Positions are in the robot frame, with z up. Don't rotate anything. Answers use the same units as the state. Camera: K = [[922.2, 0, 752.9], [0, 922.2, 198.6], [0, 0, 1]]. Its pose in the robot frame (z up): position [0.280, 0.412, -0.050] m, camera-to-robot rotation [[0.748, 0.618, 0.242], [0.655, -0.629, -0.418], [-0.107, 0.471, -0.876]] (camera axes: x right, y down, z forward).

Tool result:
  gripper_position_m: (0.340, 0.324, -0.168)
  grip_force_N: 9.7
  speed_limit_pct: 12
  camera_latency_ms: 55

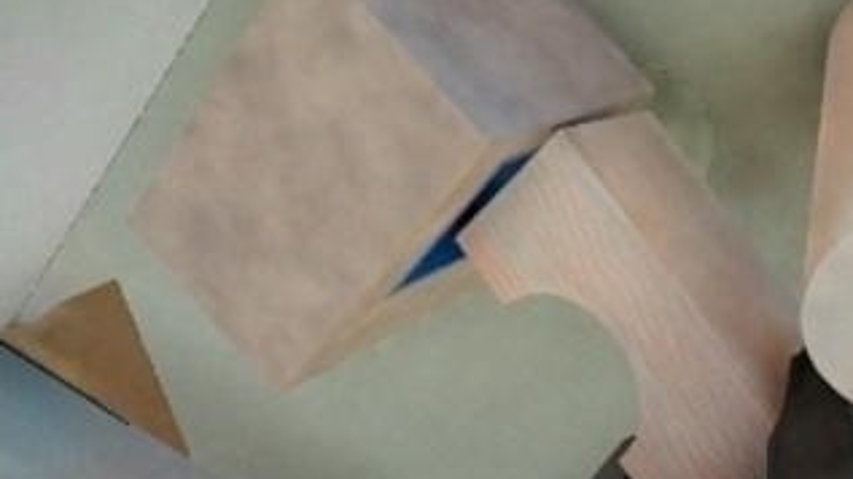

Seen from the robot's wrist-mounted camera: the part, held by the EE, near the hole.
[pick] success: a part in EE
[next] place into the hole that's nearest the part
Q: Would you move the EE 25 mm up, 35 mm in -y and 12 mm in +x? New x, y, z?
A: (0.352, 0.289, -0.143)
